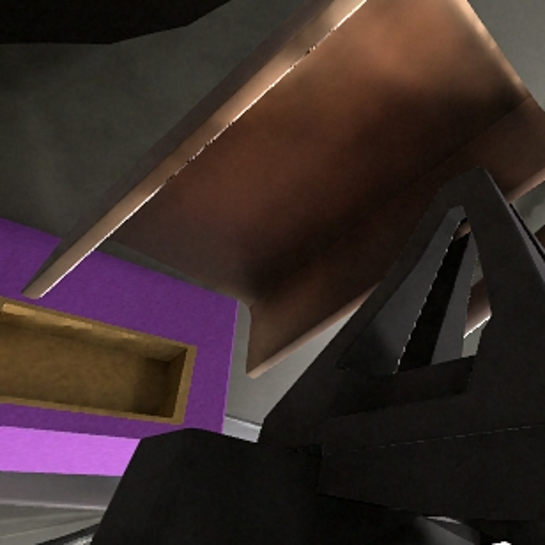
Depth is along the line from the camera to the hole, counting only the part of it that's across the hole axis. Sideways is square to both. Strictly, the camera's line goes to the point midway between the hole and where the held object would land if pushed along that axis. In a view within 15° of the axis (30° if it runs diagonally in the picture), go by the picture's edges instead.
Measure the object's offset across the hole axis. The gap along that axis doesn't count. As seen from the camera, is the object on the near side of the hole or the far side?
near
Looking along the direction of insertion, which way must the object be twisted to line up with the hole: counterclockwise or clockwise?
counterclockwise
